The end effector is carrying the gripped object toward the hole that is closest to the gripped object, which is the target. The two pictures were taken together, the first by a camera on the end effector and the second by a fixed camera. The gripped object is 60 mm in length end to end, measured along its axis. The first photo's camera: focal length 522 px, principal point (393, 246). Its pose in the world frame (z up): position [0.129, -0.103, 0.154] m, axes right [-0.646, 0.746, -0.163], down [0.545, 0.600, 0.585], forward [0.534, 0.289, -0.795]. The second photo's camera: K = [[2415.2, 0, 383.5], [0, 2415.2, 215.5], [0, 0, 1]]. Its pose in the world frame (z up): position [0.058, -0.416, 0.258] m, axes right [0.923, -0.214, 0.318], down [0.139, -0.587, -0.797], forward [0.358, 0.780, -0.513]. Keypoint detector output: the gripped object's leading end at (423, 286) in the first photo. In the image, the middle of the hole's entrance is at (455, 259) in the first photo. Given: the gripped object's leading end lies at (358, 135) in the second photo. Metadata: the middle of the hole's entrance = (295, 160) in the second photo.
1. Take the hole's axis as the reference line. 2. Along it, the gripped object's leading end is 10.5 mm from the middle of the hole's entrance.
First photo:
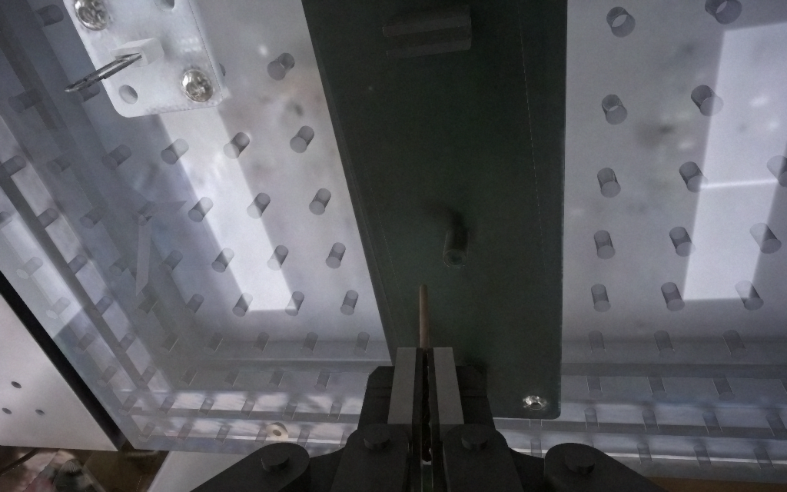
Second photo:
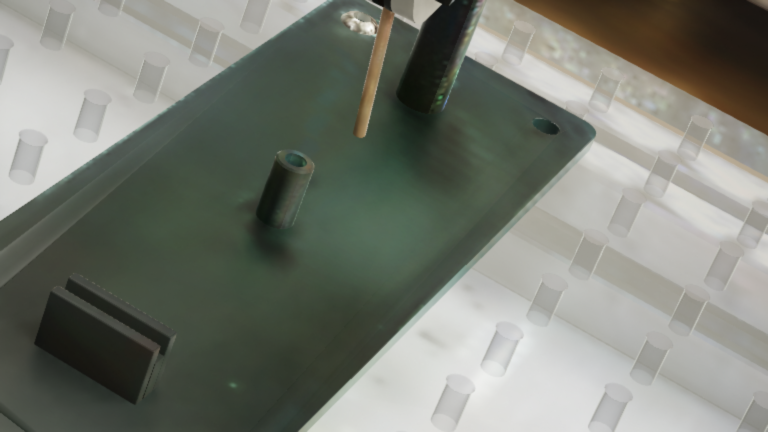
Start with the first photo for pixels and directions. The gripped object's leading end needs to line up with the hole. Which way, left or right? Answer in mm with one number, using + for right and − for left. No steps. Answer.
+8.6

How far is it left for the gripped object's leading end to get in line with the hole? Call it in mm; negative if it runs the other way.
-8.6

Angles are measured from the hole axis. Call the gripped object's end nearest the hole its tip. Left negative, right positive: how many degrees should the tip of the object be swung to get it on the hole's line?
7°

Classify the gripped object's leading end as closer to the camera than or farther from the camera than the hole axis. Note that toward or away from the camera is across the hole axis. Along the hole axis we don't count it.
farther

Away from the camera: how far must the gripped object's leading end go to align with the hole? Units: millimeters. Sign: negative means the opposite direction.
-4.6
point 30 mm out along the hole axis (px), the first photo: (447, 324)
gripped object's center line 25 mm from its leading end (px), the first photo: (424, 345)
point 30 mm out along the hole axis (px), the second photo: (343, 32)
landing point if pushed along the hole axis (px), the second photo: (342, 178)
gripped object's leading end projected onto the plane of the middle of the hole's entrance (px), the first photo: (427, 266)

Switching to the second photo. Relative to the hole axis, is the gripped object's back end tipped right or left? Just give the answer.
left

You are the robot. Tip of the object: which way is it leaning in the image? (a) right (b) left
a
